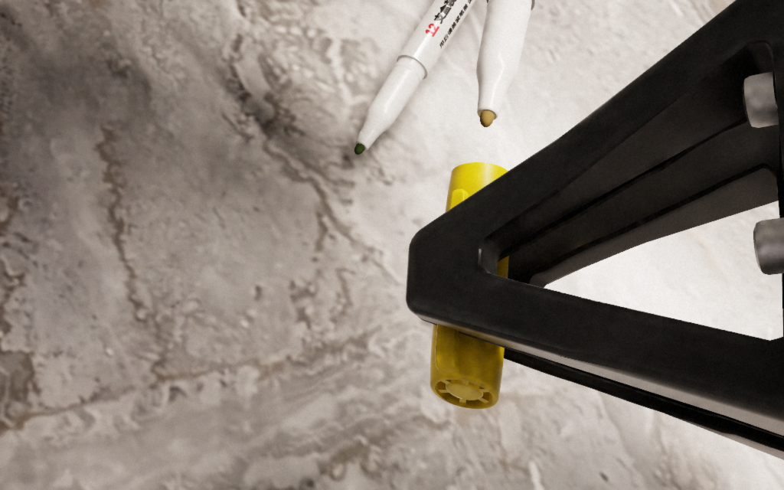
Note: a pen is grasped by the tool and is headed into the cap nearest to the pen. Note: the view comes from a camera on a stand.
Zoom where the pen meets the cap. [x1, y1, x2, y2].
[350, 0, 650, 300]
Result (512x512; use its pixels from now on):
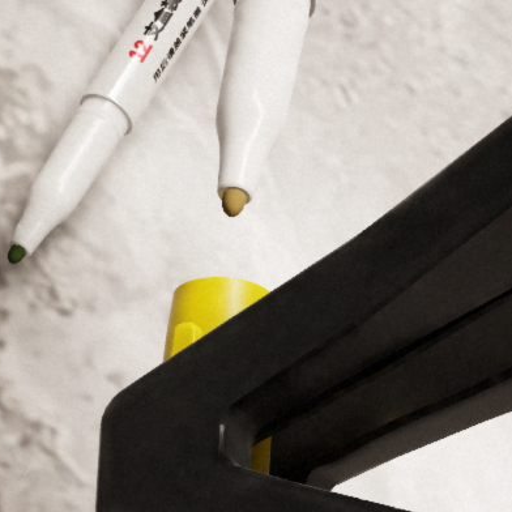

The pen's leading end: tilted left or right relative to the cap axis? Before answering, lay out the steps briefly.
Leading end at [230, 215]
20 mm back along its center line: [258, 78]
If it were straight, that would be at [243, 56]
The difference has a component of 17.2 px right
At about 8.83 px/mm, that's 17.2 / 8.83 = 1.9 mm
Its back end leans asin(1.9 / 20) = 5° that way, so its leading end points left
=> Left

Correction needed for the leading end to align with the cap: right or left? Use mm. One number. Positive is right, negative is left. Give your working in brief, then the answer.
Leading end at [230, 215], cap at [223, 297]
Gap along the axis ≈ 9.8 mm
Pushed straight in, it lands at [224, 297]
Its miss has a component of 0.6 px right
Scale that way ≈ 9.4 px/mm
Offset = 0.6 / 9.4 = 0.1 mm
=> -0.1

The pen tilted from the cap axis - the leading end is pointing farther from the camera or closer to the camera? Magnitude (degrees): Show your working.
Leading end at [230, 215]
20 mm back along its center line: [258, 78]
If it were straight, that would be at [243, 56]
The difference has a component of 17.8 px farther from the camera
At about 4.74 px/mm, that's 17.8 / 4.74 = 3.8 mm
Its back end leans asin(3.8 / 20) = 11° that way, so its leading end points closer to the camera
=> 11° closer

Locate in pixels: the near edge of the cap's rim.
[225, 279]

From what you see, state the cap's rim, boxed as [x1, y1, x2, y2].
[180, 279, 268, 315]

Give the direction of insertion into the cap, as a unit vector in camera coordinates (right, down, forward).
[-0.10, 0.94, -0.33]

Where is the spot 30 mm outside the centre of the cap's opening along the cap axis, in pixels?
[242, 54]

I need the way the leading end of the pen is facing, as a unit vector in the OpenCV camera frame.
[-0.21, 0.85, -0.49]
